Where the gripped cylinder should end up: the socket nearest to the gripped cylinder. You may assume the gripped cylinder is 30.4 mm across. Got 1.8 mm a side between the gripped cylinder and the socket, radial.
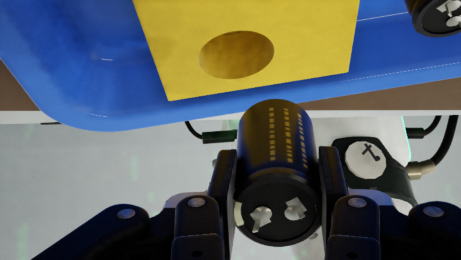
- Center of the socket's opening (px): (236, 56)
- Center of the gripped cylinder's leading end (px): (275, 131)
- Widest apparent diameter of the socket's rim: 77 px
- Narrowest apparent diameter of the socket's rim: 47 px
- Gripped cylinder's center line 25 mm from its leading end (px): (276, 166)
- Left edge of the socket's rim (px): (198, 63)
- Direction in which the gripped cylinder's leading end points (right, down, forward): [0.05, -0.50, 0.86]
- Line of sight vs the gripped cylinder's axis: 30°
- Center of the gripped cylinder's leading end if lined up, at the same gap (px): (249, 135)
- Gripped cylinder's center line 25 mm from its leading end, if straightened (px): (286, 187)
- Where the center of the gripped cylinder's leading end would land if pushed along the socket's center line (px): (259, 52)

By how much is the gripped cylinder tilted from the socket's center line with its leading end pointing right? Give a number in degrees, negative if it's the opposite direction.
5

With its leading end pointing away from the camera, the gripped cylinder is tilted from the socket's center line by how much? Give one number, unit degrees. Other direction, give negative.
31
